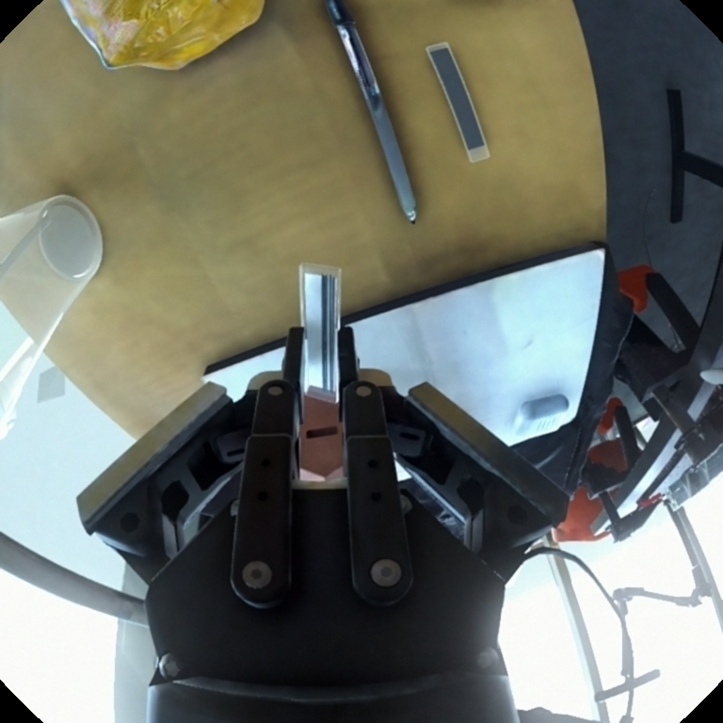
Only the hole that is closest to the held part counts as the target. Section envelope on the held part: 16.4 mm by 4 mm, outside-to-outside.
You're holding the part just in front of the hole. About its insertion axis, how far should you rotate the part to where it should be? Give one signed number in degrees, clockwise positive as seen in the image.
-24°
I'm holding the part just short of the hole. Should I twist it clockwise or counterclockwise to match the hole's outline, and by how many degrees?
Counterclockwise, 24 degrees.
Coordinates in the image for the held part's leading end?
x=321, y=397
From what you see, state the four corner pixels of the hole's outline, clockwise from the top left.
x=306, y=430, x=337, y=425, x=337, y=434, x=306, y=439
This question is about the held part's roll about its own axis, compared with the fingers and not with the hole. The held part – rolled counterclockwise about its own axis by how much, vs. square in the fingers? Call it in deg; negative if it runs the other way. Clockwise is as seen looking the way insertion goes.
-23
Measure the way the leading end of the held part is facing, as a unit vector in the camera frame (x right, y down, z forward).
[-0.06, 0.80, 0.60]
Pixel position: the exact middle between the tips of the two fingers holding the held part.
x=320, y=346
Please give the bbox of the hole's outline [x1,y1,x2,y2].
[306, 425, 337, 439]
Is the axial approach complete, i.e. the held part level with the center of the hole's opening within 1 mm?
no
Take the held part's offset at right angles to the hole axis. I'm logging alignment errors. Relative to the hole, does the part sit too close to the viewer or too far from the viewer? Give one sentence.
It sits too close to the viewer.
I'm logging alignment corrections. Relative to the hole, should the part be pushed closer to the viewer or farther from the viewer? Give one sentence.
It should be pushed farther from the viewer.
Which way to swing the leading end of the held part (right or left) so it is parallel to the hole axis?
right
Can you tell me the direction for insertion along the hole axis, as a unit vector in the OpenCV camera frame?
[0.14, 0.74, 0.66]
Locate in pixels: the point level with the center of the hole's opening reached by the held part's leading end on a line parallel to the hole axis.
x=335, y=436
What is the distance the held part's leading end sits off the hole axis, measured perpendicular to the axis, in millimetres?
8.7
